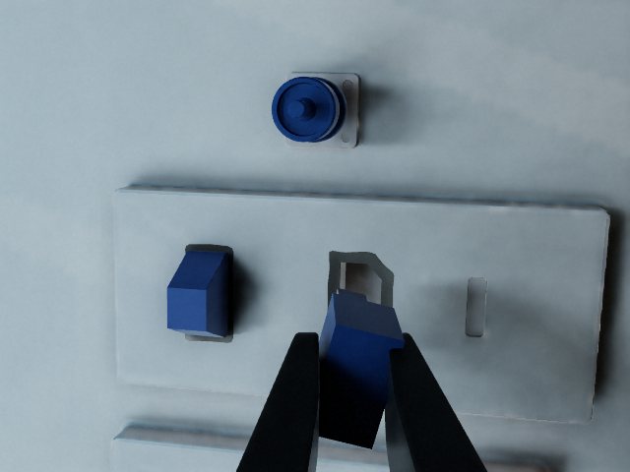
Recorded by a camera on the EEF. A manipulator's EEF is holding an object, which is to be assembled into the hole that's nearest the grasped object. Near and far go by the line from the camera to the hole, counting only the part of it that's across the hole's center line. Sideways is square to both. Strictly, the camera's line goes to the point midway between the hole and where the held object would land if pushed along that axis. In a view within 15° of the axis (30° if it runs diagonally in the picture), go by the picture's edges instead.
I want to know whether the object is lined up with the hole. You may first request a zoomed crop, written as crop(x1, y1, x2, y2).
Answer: crop(250, 230, 460, 440)
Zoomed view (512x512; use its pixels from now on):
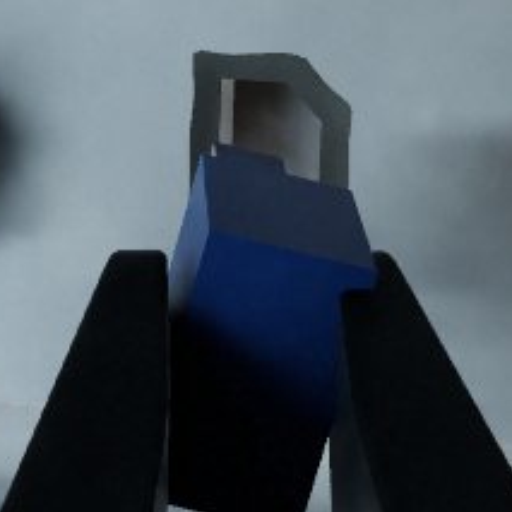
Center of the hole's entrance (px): [267, 173]
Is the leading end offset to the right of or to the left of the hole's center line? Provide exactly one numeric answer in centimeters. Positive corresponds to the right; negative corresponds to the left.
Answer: 0.0
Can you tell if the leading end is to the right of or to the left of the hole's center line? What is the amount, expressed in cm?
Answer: 0.0 cm
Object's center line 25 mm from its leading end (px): [247, 378]
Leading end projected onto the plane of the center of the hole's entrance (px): [266, 173]
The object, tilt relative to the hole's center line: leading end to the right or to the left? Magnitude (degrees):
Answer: Left, 11°
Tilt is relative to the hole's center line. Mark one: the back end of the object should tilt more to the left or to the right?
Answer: left
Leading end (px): [234, 243]
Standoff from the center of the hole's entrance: 2.4 cm
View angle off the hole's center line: 15°
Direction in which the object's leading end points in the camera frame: [0.00, -0.26, 0.97]
